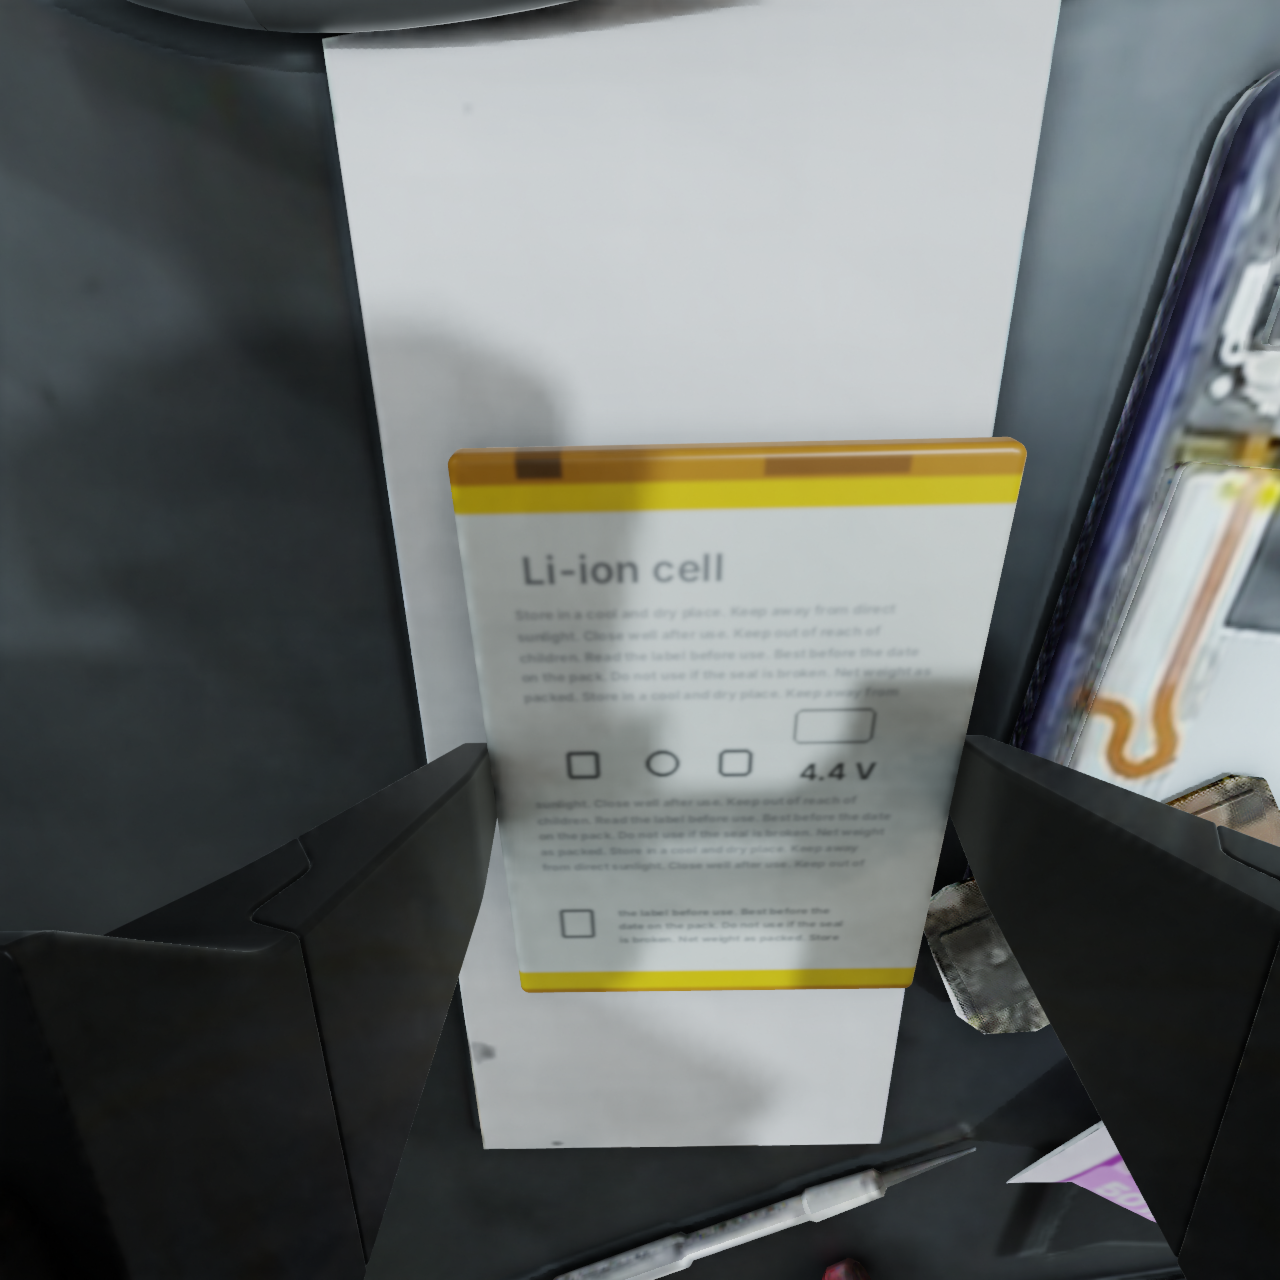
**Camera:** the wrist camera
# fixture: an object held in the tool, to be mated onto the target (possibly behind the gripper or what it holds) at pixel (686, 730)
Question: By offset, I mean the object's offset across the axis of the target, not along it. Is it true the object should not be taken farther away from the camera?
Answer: No

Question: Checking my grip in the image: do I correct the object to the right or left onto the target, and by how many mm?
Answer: Left, 4.9 mm

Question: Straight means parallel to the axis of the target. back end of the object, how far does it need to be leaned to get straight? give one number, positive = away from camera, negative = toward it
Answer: -5°

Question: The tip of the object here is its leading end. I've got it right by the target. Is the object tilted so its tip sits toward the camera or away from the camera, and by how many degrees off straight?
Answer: Tip toward the camera, 5°
